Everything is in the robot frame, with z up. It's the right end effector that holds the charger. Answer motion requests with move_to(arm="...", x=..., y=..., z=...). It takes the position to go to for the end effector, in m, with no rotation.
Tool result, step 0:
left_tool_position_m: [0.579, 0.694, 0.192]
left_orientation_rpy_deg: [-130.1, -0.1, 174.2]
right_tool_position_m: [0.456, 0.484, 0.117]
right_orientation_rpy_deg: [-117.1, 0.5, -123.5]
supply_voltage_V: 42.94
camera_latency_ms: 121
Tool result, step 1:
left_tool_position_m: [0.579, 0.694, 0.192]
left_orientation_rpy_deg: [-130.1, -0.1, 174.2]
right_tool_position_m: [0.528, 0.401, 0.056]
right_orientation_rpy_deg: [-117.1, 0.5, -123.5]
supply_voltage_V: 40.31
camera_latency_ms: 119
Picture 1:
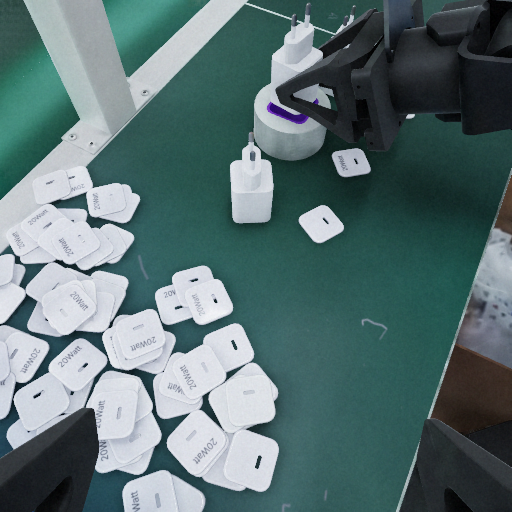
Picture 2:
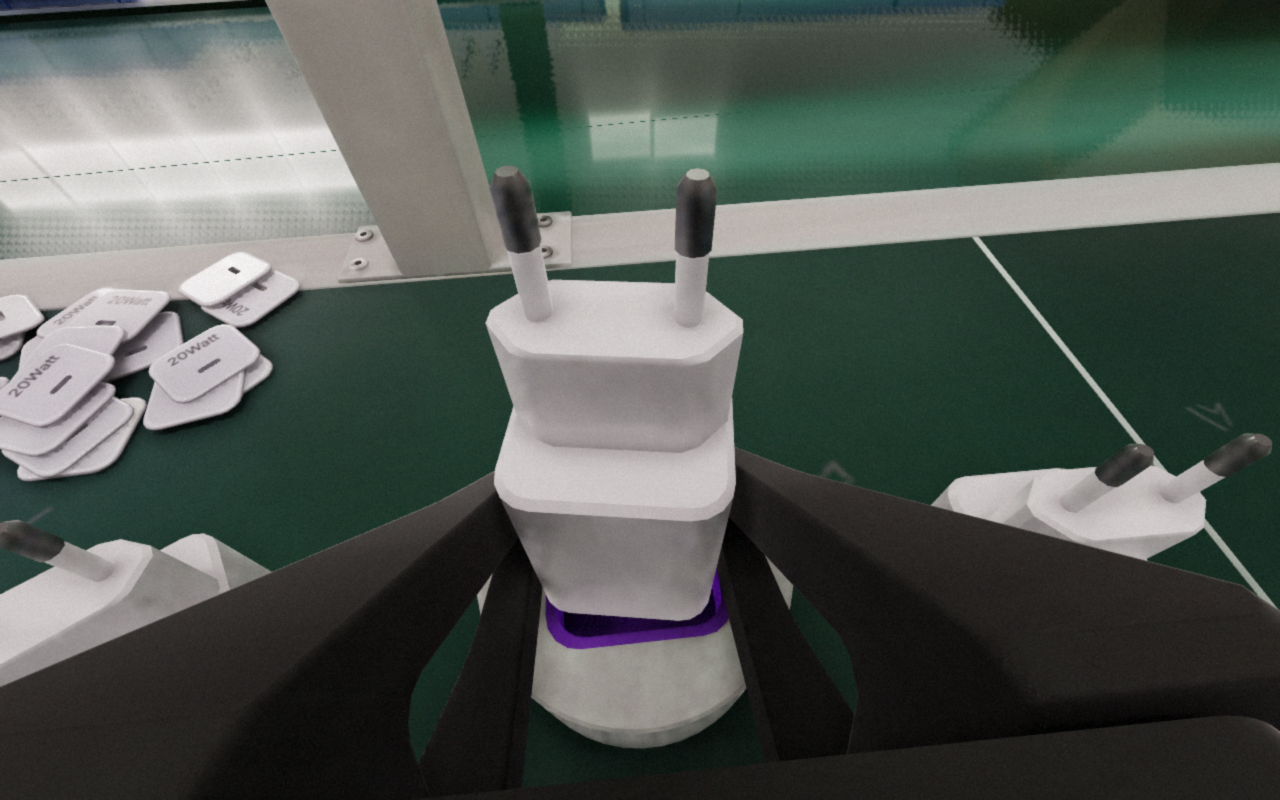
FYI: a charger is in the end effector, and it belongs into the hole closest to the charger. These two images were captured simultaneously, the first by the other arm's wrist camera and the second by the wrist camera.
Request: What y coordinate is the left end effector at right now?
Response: 0.694 m
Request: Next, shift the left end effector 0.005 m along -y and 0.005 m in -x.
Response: move_to(arm="left", x=0.574, y=0.689, z=0.192)
